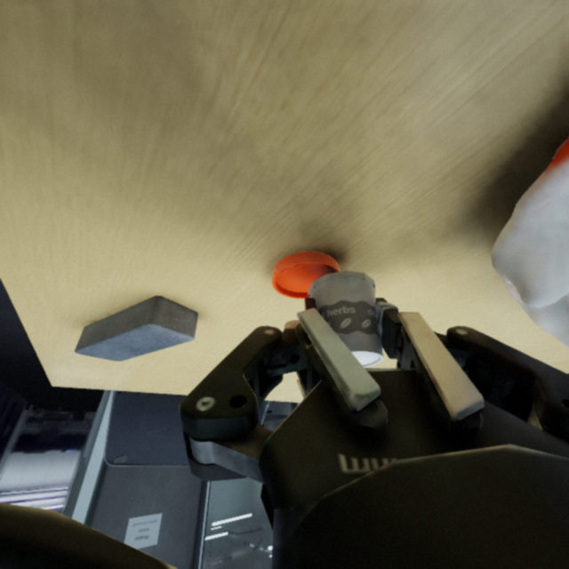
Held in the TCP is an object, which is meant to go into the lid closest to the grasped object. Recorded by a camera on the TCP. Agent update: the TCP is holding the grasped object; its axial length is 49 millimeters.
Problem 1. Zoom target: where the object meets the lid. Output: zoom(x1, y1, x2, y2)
zoom(210, 180, 420, 390)
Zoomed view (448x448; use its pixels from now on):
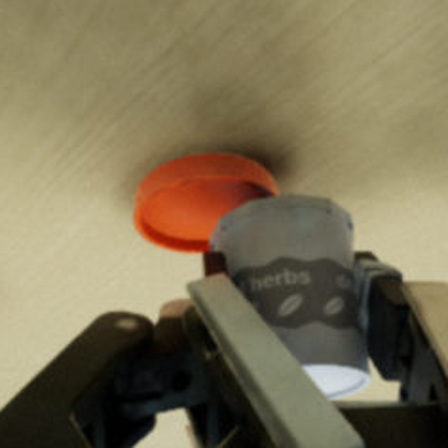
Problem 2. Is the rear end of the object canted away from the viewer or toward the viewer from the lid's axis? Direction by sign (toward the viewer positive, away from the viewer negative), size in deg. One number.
2
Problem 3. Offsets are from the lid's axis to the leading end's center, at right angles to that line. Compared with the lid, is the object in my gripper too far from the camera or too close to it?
It's too close to the camera.
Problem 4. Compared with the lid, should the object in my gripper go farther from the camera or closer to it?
It should go farther from the camera.
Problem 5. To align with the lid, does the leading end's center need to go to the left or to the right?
Left
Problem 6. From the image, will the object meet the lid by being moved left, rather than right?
Yes
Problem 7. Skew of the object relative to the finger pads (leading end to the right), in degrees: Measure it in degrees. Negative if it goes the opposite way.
-1
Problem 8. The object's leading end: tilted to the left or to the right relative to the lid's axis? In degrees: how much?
1 deg right
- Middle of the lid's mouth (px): (206,219)
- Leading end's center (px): (279,234)
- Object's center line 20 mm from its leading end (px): (287,290)
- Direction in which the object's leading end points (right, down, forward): [0.00, -0.84, 0.54]
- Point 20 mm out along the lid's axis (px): (210,270)
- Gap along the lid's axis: 12.2 mm
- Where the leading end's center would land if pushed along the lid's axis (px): (274,203)
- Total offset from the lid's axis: 24.2 mm
